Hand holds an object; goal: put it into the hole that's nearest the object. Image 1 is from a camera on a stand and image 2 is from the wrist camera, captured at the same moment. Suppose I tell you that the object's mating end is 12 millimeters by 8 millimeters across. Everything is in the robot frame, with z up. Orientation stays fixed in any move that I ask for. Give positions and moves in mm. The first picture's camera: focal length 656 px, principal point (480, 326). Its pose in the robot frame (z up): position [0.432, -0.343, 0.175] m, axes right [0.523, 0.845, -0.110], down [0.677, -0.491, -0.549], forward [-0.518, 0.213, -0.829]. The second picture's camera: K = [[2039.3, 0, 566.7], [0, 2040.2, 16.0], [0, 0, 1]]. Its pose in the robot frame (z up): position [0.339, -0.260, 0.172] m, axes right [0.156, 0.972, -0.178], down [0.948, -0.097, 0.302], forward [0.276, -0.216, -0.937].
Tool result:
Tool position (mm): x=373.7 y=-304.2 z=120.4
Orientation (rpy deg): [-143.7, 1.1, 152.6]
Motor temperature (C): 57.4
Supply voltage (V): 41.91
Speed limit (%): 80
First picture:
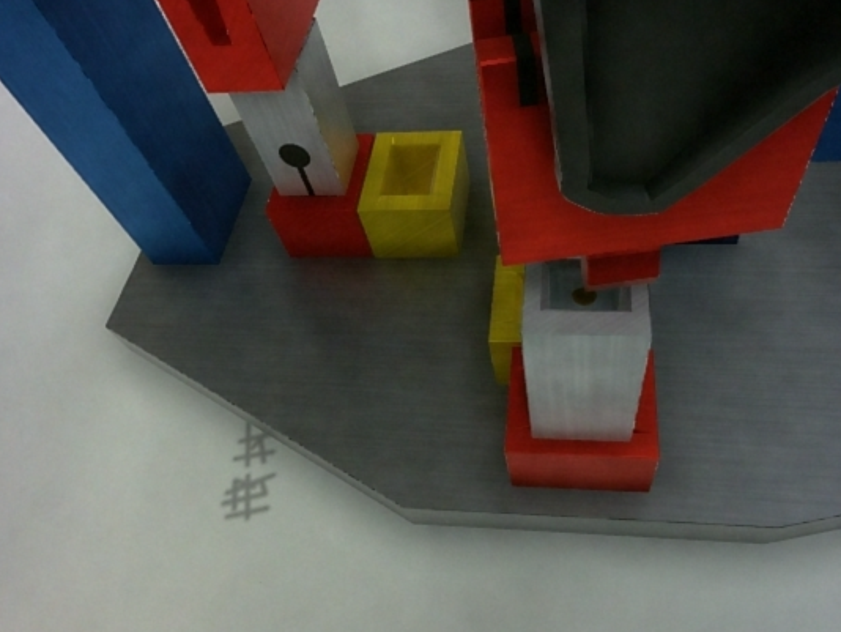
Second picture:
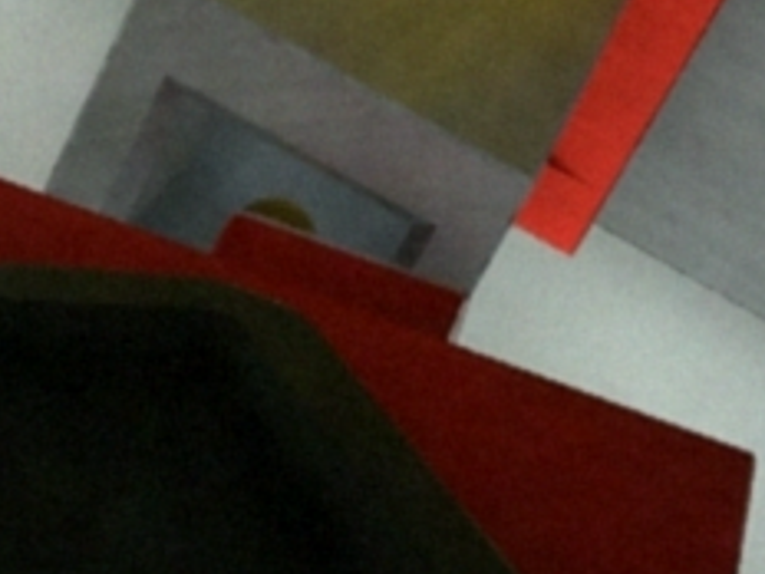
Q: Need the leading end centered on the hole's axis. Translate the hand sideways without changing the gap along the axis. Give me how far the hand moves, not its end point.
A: x=-2.6 y=-4.9 z=0.0
